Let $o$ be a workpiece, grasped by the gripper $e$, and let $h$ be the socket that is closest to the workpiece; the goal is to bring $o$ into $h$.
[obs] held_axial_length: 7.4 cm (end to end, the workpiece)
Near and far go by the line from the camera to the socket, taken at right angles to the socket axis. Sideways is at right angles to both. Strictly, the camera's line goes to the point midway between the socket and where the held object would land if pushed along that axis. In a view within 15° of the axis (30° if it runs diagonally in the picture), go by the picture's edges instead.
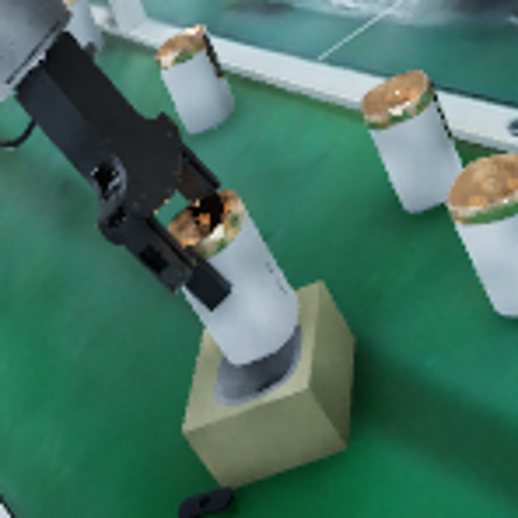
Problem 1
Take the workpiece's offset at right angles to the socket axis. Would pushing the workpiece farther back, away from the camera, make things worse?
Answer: Yes
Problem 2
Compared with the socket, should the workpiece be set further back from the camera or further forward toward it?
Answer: Further forward
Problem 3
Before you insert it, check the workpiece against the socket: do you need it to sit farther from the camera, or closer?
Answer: Closer
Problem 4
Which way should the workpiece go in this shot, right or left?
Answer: It should go left.
